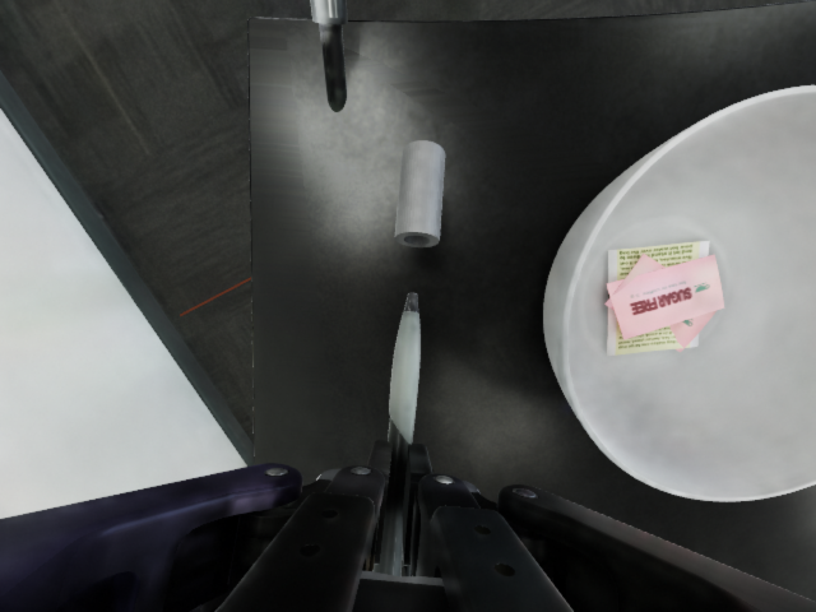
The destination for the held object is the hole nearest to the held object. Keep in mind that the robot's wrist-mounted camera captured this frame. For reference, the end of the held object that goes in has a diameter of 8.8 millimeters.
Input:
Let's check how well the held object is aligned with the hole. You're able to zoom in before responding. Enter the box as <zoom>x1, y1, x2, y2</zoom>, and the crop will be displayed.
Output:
<zoom>340, 200, 520, 380</zoom>
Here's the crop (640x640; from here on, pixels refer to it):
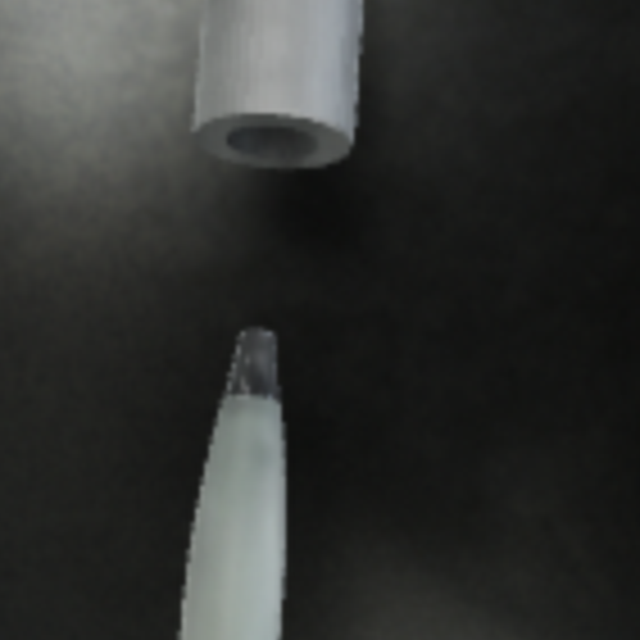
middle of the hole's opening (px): (272, 142)
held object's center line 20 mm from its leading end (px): (242, 502)
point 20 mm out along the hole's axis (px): (259, 314)
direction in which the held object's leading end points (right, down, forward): [0.09, -0.97, 0.24]

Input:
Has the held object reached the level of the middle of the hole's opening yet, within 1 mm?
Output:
no
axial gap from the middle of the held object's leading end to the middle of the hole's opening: 21.1 mm
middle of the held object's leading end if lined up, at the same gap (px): (258, 324)
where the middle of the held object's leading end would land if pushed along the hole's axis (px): (271, 159)

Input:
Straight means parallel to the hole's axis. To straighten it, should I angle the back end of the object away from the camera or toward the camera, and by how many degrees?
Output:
Away from the camera, 6 degrees

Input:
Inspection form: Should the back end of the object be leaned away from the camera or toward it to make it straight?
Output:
The back end should be leaned 6° away from the camera.

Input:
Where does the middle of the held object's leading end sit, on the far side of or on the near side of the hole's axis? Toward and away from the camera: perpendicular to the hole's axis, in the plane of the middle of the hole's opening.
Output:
far side

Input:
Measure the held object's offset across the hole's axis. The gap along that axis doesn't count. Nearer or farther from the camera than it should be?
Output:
farther

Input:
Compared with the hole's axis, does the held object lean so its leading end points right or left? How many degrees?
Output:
1 deg right
